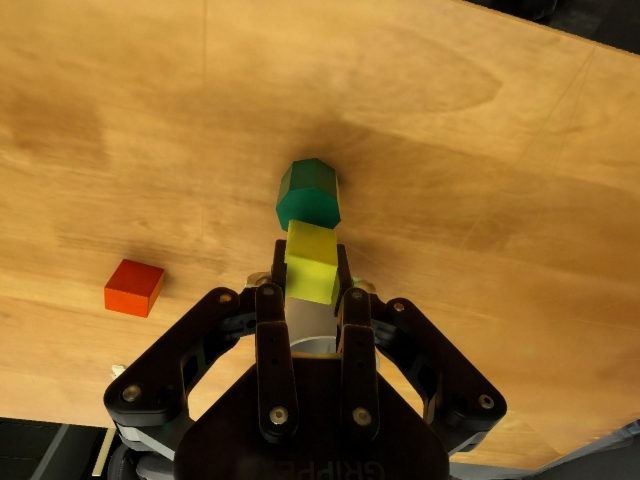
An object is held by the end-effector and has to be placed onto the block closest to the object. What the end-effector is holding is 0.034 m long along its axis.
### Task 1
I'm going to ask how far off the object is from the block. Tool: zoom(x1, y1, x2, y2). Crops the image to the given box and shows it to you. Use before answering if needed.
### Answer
zoom(210, 130, 390, 310)
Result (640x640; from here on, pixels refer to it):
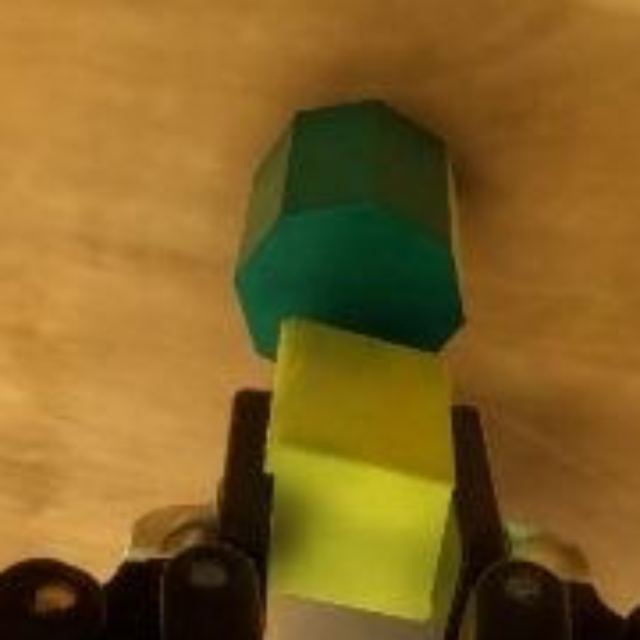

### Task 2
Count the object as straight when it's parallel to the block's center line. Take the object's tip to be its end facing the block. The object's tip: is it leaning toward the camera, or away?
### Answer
away

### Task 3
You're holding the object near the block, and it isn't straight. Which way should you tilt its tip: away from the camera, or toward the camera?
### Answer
toward

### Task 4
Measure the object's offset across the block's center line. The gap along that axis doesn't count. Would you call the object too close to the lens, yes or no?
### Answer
No

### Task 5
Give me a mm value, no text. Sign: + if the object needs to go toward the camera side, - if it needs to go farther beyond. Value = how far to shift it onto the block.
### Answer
14

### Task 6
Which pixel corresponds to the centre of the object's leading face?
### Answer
[358, 403]

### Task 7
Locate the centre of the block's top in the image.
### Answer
[350, 303]

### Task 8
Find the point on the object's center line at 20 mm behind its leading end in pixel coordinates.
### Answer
[357, 478]

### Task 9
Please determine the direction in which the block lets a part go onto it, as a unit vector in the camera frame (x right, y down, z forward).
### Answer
[0.01, -0.64, 0.77]

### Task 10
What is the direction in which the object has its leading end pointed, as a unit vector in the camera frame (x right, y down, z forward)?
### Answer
[-0.01, -0.59, 0.81]

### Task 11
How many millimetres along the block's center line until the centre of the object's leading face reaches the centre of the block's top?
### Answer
9 mm

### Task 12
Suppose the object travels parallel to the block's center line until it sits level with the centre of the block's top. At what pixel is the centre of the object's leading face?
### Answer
[359, 370]
